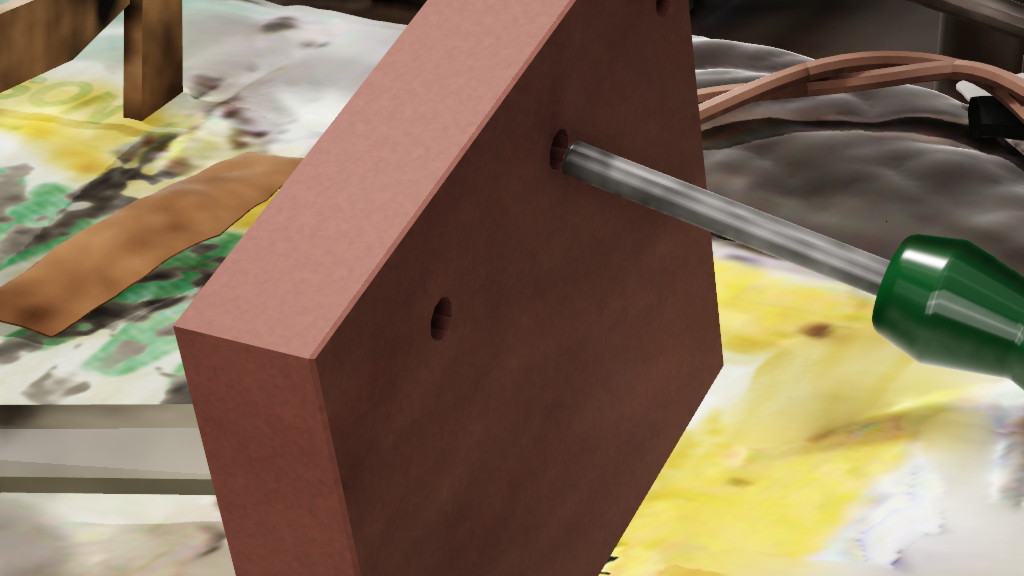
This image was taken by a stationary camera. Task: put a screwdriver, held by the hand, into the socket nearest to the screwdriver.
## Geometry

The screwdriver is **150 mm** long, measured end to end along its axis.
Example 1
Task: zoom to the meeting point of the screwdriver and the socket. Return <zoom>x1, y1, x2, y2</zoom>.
<zoom>490, 60, 740, 310</zoom>
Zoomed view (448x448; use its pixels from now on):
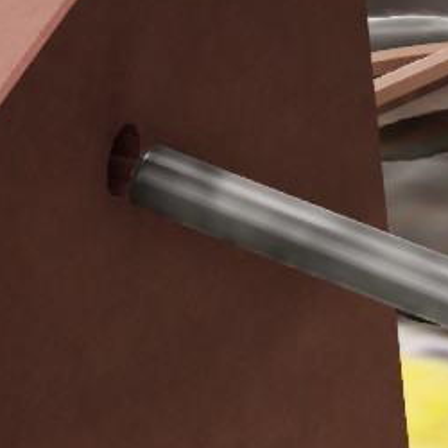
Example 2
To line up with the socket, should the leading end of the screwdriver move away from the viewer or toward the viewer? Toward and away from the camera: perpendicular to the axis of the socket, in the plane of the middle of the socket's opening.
toward
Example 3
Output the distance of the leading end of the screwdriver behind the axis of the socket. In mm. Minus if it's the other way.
0.6
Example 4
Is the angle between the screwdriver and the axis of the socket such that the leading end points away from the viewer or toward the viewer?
toward
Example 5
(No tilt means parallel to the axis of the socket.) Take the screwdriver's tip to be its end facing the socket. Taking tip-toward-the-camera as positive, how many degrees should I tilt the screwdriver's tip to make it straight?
-7 degrees
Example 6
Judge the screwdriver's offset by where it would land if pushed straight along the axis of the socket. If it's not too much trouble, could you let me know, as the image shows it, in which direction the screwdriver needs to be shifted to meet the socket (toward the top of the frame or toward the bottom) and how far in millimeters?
Toward the top of the frame, 0.6 mm
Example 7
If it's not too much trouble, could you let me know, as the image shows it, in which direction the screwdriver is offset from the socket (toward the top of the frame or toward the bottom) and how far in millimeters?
Toward the bottom of the frame, 0.6 mm
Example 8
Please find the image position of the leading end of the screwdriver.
(139, 172)
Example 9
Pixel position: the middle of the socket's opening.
(123, 161)
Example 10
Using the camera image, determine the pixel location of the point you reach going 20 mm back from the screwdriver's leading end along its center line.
(371, 262)
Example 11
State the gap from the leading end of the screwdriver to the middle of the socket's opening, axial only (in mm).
1.3 mm
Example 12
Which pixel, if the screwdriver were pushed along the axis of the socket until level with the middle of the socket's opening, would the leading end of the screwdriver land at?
(125, 169)
